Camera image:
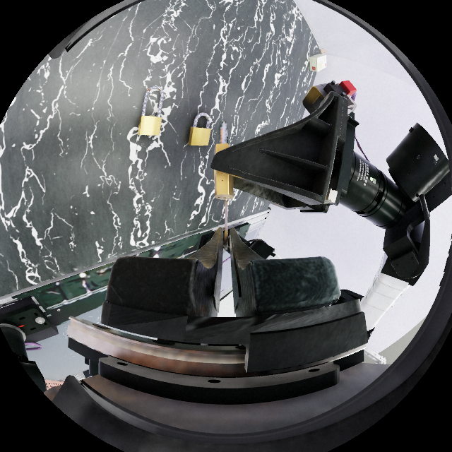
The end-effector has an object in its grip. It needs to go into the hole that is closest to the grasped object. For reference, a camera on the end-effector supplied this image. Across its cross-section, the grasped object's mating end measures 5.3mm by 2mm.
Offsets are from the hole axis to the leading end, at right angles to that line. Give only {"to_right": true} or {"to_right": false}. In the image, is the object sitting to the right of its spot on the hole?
{"to_right": true}
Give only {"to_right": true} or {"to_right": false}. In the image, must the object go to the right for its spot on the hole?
{"to_right": false}
